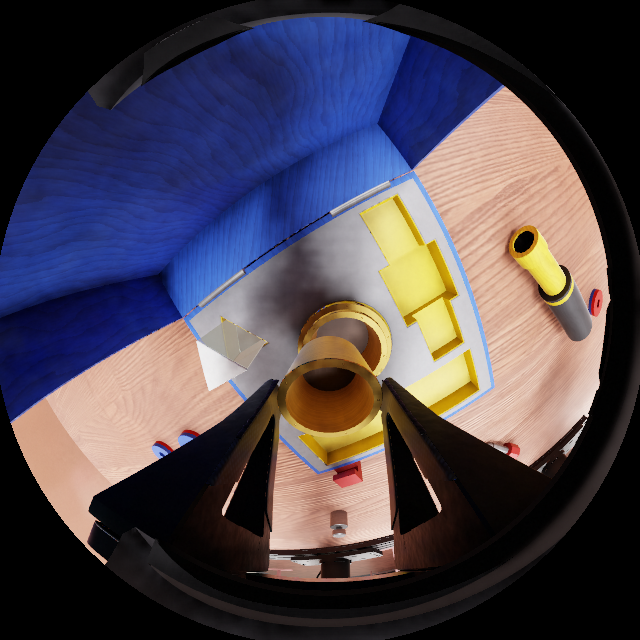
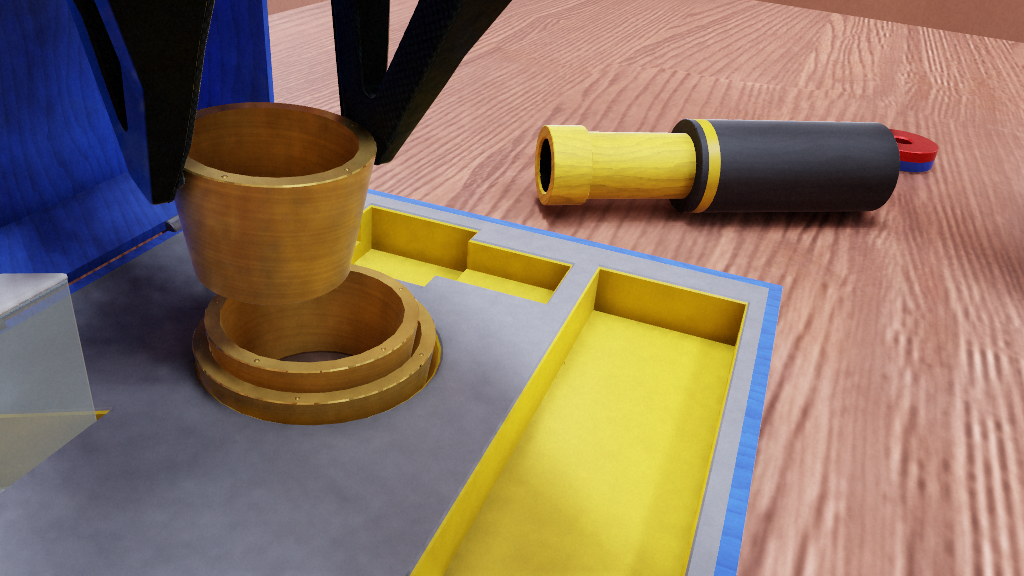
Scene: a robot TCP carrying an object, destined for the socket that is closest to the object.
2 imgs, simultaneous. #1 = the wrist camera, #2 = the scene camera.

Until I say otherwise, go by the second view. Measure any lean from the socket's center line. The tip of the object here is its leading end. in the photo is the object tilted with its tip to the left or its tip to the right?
left

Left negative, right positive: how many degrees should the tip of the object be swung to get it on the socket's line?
2°

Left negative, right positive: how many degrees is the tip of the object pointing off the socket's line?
-2°

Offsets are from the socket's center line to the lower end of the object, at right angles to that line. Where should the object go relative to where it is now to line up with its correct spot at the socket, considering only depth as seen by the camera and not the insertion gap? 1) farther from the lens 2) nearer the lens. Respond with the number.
1

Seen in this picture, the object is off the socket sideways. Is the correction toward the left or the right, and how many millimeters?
Toward the right, 8.6 mm

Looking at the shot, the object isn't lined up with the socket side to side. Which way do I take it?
Right

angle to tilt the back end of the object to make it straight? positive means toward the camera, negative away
-3°
